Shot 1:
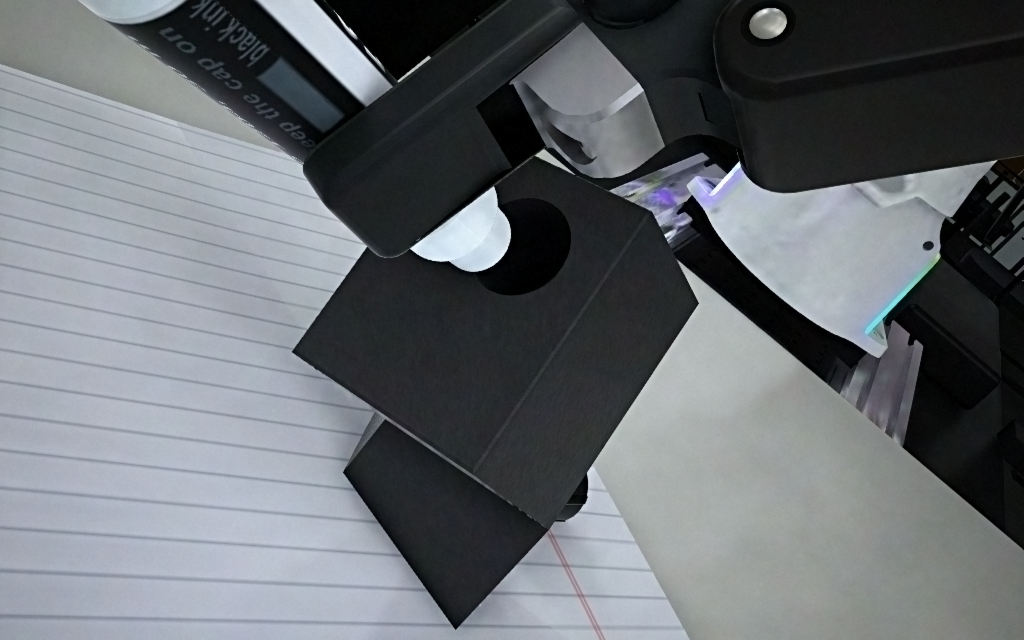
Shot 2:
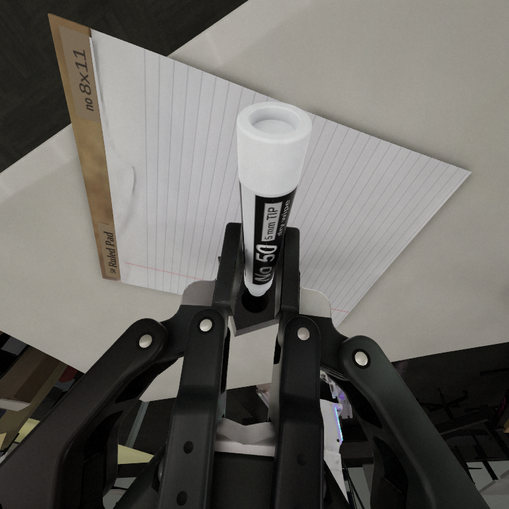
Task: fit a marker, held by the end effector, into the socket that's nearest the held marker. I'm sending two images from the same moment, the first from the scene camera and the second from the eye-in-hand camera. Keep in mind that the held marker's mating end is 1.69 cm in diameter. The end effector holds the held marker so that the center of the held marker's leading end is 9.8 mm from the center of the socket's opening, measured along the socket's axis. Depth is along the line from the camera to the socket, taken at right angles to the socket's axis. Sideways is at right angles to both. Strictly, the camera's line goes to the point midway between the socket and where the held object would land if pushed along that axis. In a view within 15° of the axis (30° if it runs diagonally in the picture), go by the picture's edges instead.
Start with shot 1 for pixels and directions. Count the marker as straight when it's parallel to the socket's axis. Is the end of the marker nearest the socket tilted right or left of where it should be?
right

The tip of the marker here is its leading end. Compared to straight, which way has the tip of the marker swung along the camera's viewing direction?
Away from the camera

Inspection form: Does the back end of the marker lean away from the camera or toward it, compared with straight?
The back end leans 5.3° toward the camera.

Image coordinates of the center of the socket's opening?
x=519, y=246

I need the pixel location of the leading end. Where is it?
x=477, y=238

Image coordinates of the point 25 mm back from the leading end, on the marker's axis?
x=415, y=181

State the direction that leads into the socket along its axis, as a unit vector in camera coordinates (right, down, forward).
[0.34, 0.38, 0.86]

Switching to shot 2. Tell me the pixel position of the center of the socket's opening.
x=255, y=298

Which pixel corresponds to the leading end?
x=257, y=287

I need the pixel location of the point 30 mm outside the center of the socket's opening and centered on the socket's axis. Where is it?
x=261, y=284

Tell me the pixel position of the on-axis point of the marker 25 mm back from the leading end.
x=259, y=270

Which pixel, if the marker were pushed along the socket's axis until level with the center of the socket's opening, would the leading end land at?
x=255, y=292

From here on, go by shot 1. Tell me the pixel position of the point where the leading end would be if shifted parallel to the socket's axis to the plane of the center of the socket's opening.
x=498, y=262

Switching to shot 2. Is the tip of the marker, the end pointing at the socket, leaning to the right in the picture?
Yes

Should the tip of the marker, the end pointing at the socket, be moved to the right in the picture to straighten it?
No

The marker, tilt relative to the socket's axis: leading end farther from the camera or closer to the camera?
closer

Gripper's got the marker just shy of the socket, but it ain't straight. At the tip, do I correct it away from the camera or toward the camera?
Away
